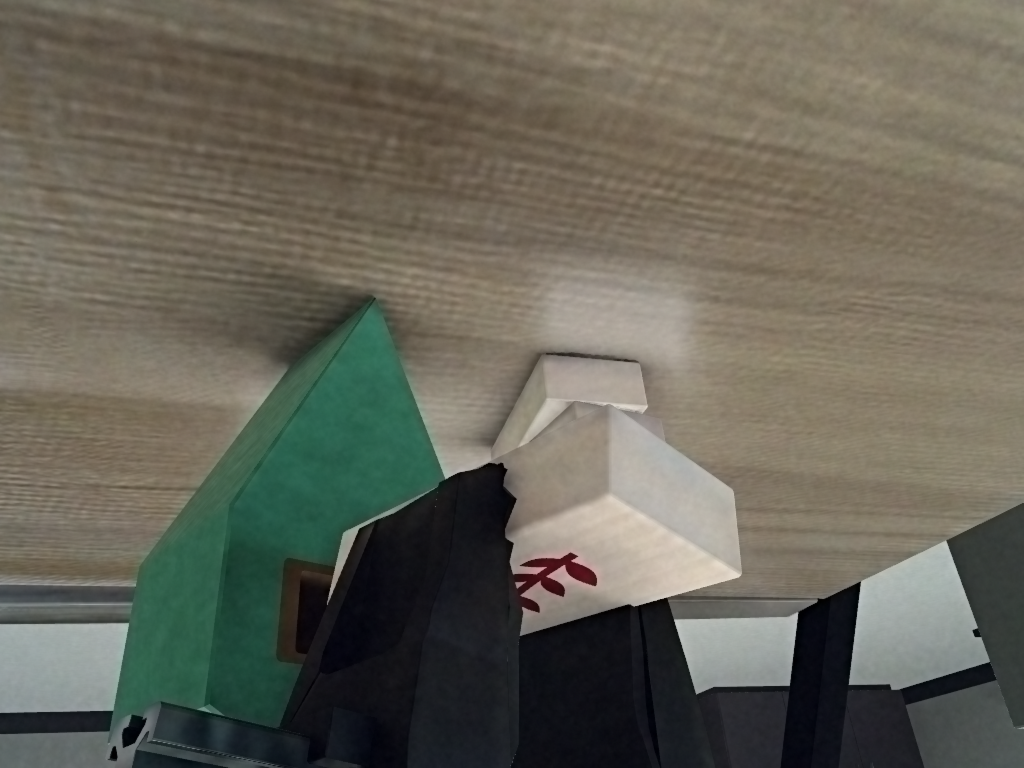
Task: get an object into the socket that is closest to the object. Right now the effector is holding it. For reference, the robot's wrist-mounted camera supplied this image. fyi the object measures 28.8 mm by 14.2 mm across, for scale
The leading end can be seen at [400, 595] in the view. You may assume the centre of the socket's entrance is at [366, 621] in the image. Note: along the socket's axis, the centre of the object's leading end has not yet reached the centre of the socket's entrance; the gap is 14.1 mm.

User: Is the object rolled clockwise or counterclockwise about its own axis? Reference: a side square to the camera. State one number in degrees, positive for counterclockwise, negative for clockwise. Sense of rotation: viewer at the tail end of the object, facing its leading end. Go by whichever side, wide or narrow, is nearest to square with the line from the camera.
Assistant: -35

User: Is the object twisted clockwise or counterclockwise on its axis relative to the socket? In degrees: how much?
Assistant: 10° clockwise

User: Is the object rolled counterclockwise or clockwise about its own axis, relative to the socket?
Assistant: Clockwise

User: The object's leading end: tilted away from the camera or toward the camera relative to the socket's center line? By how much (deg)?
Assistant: 0°

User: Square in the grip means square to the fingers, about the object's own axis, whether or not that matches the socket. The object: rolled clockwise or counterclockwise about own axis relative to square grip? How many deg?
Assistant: 2° clockwise

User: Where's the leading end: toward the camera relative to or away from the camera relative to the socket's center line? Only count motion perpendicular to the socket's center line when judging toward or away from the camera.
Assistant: Toward

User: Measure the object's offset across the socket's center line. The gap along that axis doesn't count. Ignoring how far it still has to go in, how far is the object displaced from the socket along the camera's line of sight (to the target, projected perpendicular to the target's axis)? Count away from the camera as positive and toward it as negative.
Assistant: -2 mm

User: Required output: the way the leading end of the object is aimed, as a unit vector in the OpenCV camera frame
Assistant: [-0.70, 0.39, 0.60]

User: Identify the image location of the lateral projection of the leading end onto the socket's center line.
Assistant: [411, 602]

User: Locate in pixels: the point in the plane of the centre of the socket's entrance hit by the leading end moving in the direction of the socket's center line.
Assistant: [355, 614]

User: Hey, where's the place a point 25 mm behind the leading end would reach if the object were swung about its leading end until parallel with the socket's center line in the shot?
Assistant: [493, 555]

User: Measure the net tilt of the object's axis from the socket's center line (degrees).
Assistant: 2
